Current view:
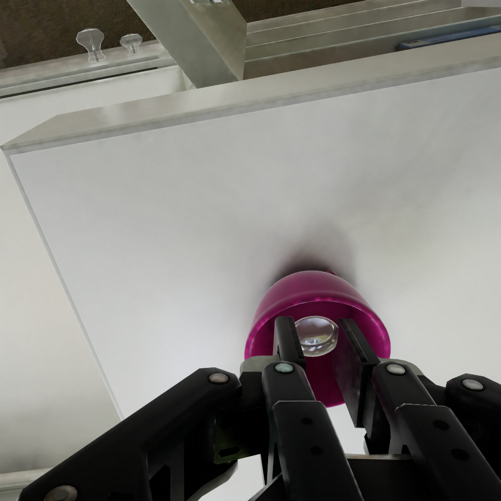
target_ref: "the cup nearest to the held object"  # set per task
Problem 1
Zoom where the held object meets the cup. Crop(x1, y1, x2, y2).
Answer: crop(140, 130, 440, 430)
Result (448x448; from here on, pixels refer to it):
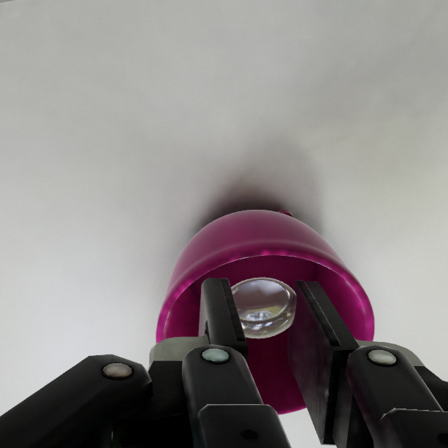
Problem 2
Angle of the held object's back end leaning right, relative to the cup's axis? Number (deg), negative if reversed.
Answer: -1.6
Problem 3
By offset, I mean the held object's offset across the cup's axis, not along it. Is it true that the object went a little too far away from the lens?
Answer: No
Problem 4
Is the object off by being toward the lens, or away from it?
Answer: Toward the lens, 17.1 mm.
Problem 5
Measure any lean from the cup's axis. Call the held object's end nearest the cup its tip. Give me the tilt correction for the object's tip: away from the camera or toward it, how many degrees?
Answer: Away from the camera, 8.3°
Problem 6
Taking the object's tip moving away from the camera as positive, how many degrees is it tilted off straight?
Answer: -8.3°
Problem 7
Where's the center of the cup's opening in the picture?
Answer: [265, 339]
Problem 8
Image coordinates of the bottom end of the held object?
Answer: [258, 300]
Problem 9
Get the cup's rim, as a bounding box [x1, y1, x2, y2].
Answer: [163, 255, 367, 412]
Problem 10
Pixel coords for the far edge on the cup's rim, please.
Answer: [278, 411]
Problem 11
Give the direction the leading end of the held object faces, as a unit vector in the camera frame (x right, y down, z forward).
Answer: [-0.01, -0.60, 0.80]
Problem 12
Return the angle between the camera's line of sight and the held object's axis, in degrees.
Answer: 47.6 degrees
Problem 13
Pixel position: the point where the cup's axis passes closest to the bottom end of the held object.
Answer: [267, 351]
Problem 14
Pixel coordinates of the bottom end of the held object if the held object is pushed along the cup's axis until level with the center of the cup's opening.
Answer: [256, 289]
